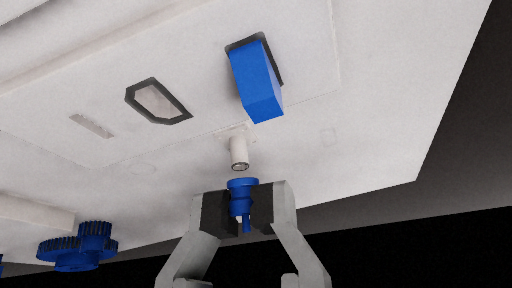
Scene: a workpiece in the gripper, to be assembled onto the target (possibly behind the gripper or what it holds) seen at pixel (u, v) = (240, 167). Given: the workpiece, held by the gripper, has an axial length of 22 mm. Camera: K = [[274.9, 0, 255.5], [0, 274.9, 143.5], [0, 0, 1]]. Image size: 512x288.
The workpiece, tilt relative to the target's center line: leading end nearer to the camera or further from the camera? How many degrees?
Nearer, 13.8 deg
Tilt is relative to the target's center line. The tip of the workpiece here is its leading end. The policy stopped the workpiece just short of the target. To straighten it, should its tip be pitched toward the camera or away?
Its tip should be pitched away from the camera.
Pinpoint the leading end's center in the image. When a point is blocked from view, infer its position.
(242, 180)
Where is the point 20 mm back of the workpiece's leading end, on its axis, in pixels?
(246, 227)
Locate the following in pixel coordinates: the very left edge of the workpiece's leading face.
(226, 181)
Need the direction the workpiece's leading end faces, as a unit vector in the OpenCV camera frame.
[-0.09, -0.95, 0.30]
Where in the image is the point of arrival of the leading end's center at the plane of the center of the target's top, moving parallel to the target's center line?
(241, 167)
